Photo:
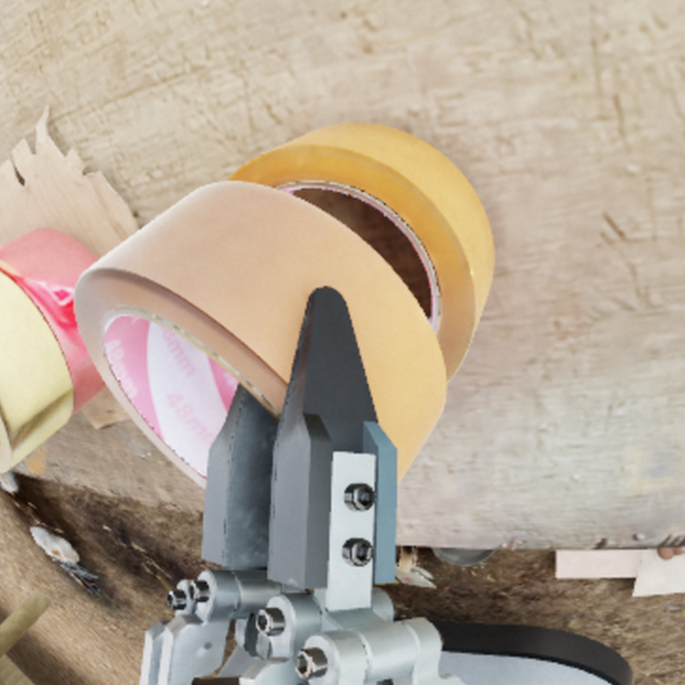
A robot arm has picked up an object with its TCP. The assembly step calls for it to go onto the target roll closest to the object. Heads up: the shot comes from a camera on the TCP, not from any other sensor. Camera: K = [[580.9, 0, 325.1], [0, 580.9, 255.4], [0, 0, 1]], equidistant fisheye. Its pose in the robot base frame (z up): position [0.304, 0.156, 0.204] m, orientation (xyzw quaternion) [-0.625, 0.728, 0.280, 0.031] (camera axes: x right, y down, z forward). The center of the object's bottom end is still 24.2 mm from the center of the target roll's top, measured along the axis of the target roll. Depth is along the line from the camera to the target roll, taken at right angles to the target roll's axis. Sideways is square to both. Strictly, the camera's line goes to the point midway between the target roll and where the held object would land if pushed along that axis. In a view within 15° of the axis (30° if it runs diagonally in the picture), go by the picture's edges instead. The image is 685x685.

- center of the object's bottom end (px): (292, 330)
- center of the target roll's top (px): (324, 295)
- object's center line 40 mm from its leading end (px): (209, 419)
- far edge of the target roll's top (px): (251, 373)
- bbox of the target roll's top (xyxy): [197, 147, 474, 418]
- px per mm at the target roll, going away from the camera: 2.4
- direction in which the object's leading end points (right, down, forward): [0.54, -0.54, 0.64]
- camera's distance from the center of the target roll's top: 19.9 cm
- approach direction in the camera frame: [0.39, -0.37, 0.84]
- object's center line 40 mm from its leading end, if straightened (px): (224, 403)
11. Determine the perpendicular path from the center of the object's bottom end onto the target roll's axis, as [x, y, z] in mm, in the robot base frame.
[0.7, -0.3, 0.0]
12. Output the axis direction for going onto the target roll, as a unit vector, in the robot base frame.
[0.00, 0.00, -1.00]
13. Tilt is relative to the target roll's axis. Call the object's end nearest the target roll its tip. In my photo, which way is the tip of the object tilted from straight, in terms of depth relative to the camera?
Toward the camera
